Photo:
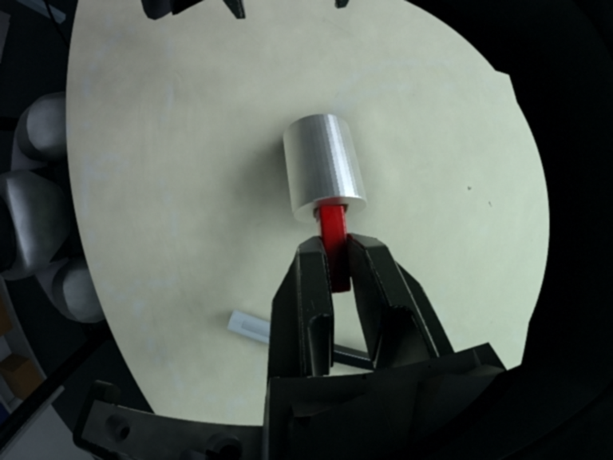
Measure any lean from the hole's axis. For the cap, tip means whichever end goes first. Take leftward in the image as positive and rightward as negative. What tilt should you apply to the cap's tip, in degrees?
4°
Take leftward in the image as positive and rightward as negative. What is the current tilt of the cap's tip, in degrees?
-4°
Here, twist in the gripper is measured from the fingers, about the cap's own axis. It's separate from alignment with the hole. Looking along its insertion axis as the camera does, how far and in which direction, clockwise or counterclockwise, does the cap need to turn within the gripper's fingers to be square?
It needs to turn 8° counterclockwise in the fingers.
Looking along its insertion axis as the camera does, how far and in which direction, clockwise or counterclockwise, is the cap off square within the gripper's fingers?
It's 8° clockwise off square in the fingers.
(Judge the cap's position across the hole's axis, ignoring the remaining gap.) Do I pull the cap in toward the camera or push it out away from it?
Push it out away from the camera, 5 mm.
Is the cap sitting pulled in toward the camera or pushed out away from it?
Pulled in toward the camera, 5 mm.
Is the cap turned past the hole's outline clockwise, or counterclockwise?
clockwise
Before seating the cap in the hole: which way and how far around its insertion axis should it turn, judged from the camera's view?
counterclockwise 10°
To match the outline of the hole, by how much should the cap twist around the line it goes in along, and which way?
Anticlockwise, 10°.
